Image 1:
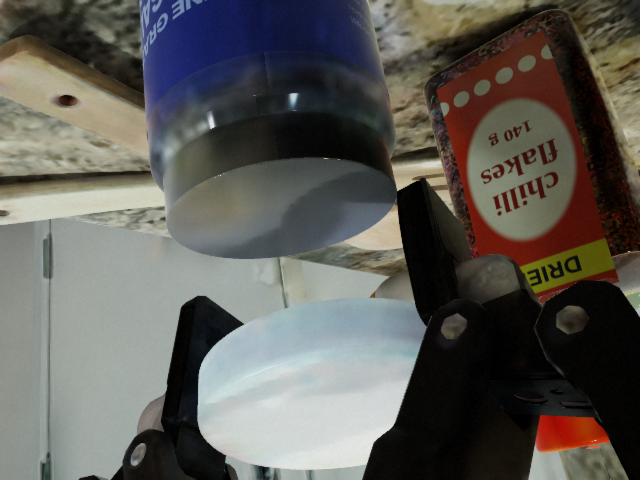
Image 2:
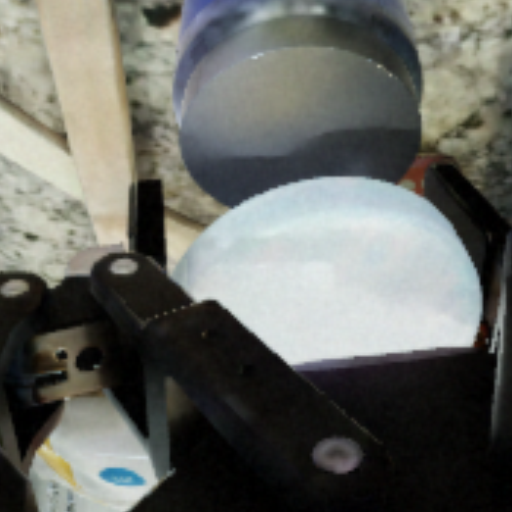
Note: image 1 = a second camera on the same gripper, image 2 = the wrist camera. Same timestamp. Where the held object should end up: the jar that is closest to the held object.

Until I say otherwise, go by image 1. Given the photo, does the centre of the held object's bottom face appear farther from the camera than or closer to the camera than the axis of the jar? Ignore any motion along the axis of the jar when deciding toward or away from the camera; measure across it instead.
Farther

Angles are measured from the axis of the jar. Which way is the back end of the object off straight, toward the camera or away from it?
Toward the camera, by 19°.

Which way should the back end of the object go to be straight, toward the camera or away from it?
Away from the camera, by 19°.

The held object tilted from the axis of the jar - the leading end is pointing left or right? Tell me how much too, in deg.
Right, 3 degrees

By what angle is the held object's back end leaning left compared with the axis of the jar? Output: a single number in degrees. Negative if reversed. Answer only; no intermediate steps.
+3
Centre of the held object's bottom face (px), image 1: (339, 374)
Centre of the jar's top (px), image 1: (284, 218)
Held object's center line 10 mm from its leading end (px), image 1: (343, 414)
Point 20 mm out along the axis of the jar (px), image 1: (296, 293)
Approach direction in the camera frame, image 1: [-0.16, -0.92, 0.36]
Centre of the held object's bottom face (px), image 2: (317, 312)
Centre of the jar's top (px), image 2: (301, 146)
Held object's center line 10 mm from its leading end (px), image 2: (327, 344)
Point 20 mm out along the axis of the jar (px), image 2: (305, 212)
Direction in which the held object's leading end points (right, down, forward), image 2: [-0.03, -0.40, 0.92]
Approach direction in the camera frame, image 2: [0.08, -0.66, 0.75]
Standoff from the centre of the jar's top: 39.7 mm
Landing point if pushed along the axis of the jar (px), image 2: (309, 172)
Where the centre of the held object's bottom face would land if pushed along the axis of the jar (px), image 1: (312, 223)

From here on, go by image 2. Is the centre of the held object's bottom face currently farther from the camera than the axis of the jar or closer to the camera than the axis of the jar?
Farther
